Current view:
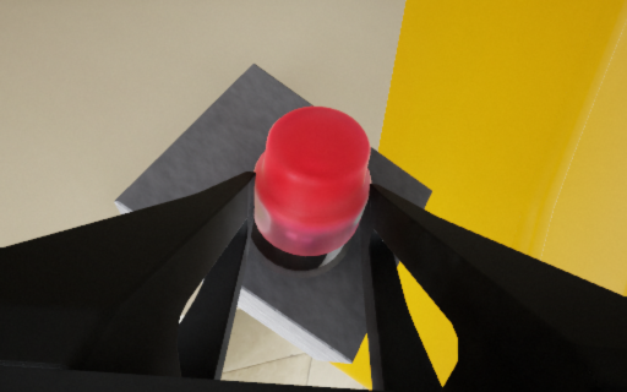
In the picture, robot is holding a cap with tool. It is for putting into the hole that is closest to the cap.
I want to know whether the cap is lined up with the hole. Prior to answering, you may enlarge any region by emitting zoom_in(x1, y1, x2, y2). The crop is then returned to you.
zoom_in(180, 110, 380, 310)
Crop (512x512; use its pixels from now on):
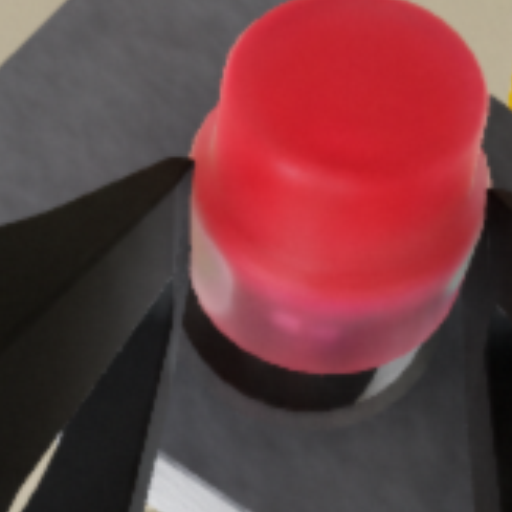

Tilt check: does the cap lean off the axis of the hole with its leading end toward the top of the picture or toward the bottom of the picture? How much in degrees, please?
16° down

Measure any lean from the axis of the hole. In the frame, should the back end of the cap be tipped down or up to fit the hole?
down

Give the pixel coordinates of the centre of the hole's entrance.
(308, 274)

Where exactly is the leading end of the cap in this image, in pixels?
(326, 250)

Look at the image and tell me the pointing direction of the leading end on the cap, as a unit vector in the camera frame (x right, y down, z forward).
[-0.11, 0.62, 0.77]

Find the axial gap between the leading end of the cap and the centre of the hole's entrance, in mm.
7

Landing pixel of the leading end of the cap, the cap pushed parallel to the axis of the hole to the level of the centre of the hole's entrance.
(310, 269)
